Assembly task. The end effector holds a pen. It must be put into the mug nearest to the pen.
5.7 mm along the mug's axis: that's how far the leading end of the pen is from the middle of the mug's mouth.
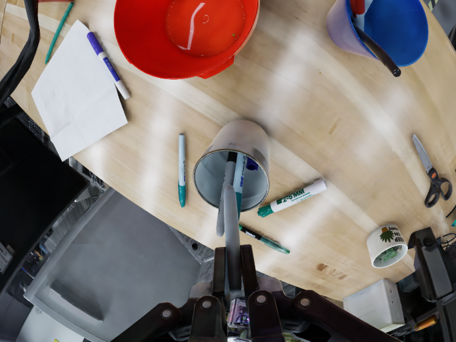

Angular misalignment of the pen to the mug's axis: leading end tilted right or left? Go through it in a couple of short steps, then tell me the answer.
Leading end at [229, 184]
50 mm back along its center line: [231, 224]
If it were straight, that would be at [215, 224]
The difference has a component of 15.1 px right
At about 1.4 px/mm, that's 15.1 / 1.4 = 10.8 mm
Its tail end leans asin(10.8 / 50) = 12° that way, so its leading end points left
=> left

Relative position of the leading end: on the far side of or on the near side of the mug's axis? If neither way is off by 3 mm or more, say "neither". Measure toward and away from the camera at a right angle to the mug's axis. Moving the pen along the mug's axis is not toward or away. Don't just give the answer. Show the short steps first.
Leading end at [229, 184], mug at [229, 184]
Gap along the axis ≈ 5.7 mm
Pushed straight in, it lands at [230, 180]
Its miss has a component of 4.2 px to the near side
Scale that way ≈ 0.84 px/mm
Offset = 4.2 / 0.84 = 5.0 mm
=> near side

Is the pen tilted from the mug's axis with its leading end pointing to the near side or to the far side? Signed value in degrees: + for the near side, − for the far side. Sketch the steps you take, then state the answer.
Leading end at [229, 184]
50 mm back along its center line: [231, 224]
If it were straight, that would be at [215, 224]
The difference has a component of 3.5 px to the near side
At about 0.89 px/mm, that's 3.5 / 0.89 = 3.9 mm
Its tail end leans asin(3.9 / 50) = 4° that way, so its leading end points to the far side
=> -4
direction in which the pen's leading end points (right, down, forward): [-0.03, -0.52, 0.85]
